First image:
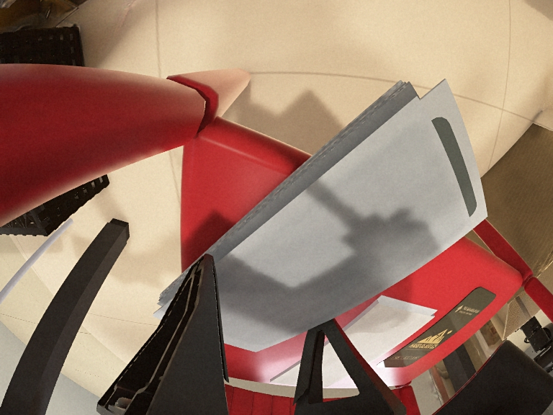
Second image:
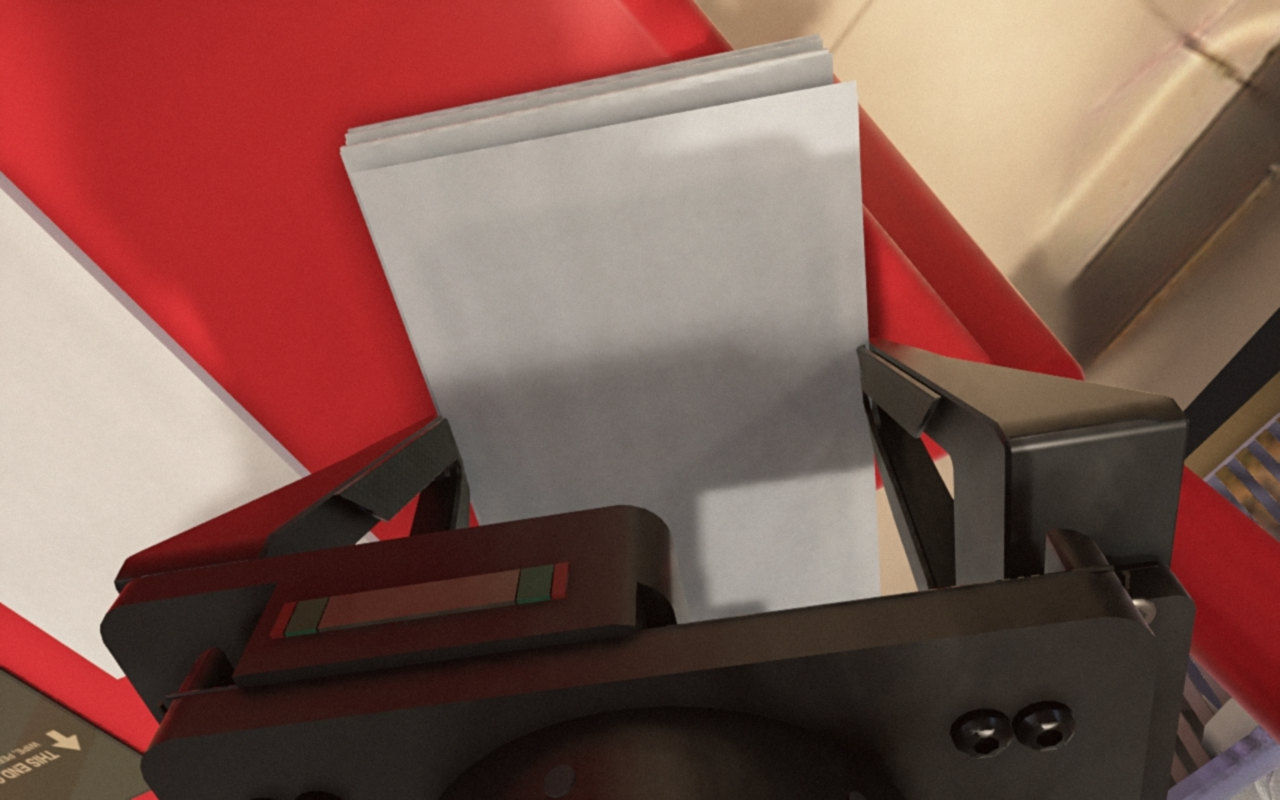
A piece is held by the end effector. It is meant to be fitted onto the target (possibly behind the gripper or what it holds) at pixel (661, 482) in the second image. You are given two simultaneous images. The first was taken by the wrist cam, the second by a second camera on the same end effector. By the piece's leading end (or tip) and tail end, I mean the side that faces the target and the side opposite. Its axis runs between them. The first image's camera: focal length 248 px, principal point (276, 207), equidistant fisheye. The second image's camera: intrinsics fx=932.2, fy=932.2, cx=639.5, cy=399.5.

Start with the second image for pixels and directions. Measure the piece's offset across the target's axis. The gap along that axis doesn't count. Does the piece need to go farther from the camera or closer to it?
Closer to the camera, by 6.0 mm.

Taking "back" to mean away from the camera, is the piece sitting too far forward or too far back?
too far back

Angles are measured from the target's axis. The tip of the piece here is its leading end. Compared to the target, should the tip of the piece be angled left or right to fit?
Left.

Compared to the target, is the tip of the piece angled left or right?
Right.

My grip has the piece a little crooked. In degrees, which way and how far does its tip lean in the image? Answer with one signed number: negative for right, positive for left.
-6°

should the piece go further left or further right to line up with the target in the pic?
further left

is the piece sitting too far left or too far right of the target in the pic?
too far right

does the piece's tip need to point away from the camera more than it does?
no
